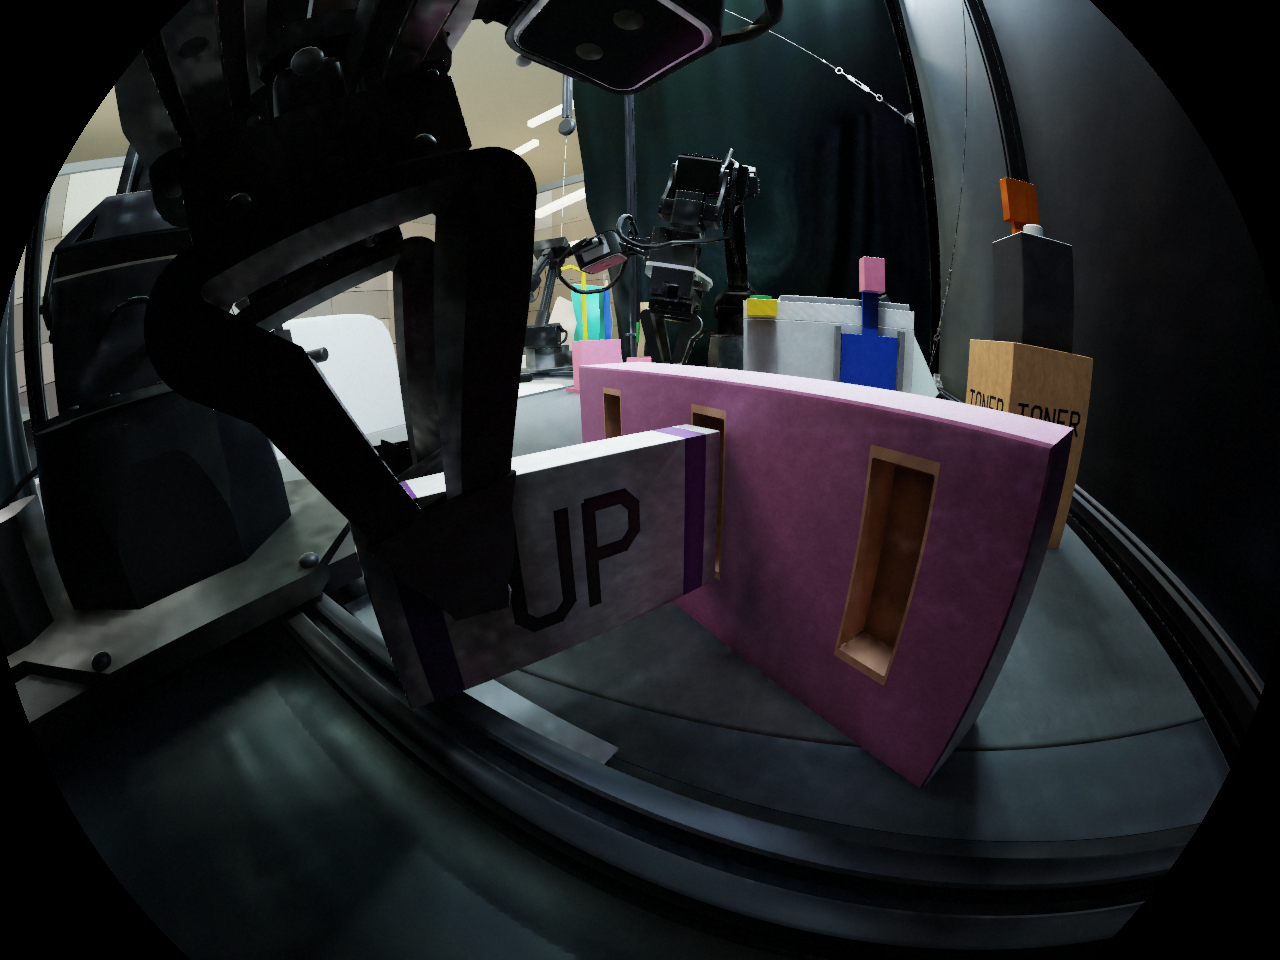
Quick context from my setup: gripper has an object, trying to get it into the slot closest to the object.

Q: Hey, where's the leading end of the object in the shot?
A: x=701, y=504

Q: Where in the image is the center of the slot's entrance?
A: x=706, y=493

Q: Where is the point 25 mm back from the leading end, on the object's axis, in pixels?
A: x=637, y=526

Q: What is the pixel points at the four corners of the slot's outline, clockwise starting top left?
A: x=692, y=412, x=724, y=419, x=718, y=572, x=691, y=555

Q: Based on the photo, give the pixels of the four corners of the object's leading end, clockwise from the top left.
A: x=686, y=423, x=720, y=430, x=715, y=580, x=684, y=565

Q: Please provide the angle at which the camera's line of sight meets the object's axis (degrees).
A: 47.6

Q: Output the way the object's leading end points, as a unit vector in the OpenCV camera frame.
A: [0.78, -0.21, 0.59]

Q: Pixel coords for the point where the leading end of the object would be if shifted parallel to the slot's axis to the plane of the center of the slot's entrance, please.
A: x=707, y=502

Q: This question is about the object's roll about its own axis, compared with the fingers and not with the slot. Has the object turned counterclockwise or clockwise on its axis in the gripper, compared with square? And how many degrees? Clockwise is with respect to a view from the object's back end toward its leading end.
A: 0.1° clockwise

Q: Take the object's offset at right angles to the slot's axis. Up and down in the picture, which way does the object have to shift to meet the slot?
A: Up

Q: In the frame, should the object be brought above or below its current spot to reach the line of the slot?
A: Above

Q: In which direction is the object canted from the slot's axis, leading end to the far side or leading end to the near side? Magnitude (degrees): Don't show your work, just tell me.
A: 7.7° to the far side

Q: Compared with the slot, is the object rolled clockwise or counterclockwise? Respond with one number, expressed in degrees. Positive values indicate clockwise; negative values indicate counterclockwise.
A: -0.1

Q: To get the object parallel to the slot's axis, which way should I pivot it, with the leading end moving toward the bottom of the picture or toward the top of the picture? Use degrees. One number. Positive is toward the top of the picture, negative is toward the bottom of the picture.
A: -3.5

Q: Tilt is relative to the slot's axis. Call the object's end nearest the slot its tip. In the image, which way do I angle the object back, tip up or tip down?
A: Tip down

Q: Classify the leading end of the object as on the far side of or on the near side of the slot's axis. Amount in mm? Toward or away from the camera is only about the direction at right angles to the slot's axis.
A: 0.7 mm to the far side
